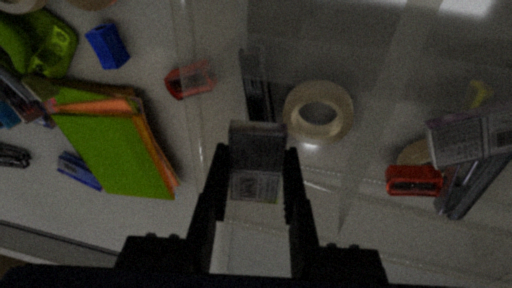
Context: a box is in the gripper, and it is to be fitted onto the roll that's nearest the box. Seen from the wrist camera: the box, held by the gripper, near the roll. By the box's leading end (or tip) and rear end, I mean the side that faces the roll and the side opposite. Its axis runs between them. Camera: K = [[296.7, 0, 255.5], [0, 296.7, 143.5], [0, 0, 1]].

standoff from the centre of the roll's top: 48.0 mm

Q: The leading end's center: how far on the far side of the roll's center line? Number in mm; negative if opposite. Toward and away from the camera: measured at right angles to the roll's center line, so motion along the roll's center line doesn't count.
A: -1.8
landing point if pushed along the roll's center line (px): [272, 108]
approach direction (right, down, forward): [0.22, -0.67, 0.71]

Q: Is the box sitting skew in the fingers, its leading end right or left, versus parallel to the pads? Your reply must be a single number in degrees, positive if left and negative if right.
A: -2
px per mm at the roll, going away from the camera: 1.2
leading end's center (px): [256, 158]
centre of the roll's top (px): [316, 120]
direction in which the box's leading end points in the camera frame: [0.07, -0.64, 0.77]

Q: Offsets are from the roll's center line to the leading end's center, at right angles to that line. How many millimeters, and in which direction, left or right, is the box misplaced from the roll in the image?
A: 30.7 mm, left
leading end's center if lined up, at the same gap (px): [310, 172]

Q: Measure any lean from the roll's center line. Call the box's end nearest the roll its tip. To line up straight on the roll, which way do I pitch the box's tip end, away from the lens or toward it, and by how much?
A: Toward the lens, 4°

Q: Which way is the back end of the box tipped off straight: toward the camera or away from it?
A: The back end is tipped toward the camera.
